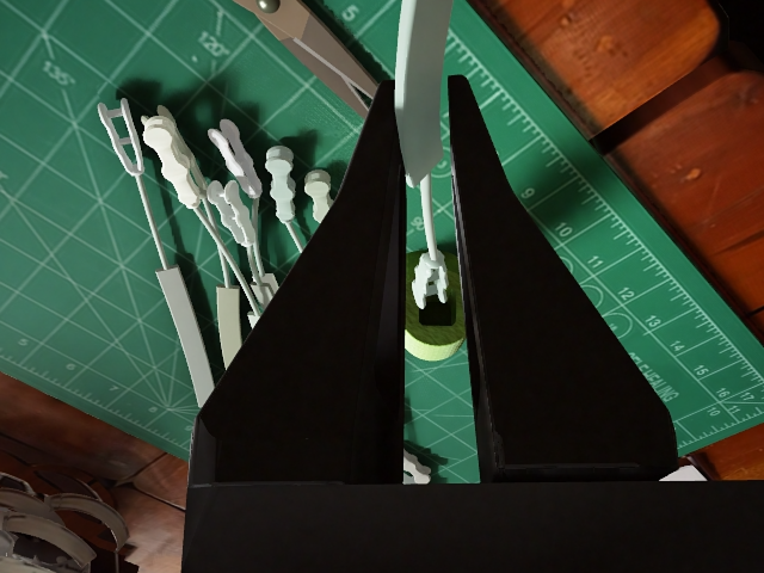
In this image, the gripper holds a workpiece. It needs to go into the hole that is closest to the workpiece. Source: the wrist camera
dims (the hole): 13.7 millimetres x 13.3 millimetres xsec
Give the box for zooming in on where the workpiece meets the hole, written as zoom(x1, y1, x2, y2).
zoom(360, 250, 480, 370)
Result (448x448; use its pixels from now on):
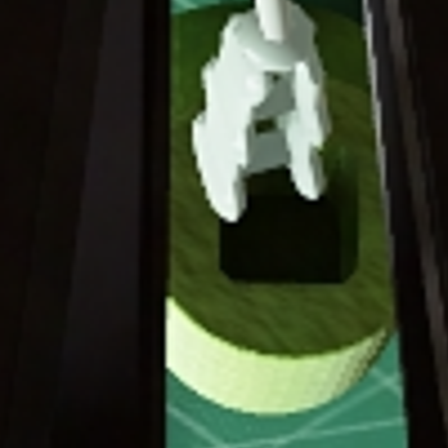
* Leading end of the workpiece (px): [255, 171]

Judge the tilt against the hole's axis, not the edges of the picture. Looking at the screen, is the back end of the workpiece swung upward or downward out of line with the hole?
upward

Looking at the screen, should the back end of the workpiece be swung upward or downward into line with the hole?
downward

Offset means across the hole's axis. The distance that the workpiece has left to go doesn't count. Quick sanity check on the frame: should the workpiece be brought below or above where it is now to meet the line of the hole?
Below

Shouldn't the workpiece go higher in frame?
No
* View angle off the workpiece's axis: 22°
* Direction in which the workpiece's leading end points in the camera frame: [-0.03, 0.37, 0.93]
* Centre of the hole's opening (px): [289, 212]

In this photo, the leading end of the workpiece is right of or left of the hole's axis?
Left

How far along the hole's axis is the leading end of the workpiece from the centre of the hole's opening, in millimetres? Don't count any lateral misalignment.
Hard to tell when looking along the axis: probably 0 to 24 mm. A look from the side would settle it.
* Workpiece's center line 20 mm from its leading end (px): [278, 86]
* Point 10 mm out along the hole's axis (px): [296, 189]
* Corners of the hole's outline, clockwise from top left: [220, 141], [359, 144], [359, 284], [218, 281]

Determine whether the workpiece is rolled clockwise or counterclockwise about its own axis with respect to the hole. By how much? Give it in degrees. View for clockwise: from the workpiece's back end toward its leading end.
17° counterclockwise

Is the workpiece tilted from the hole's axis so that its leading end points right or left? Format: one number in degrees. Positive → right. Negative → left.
-3
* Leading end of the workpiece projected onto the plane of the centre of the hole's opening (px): [250, 195]
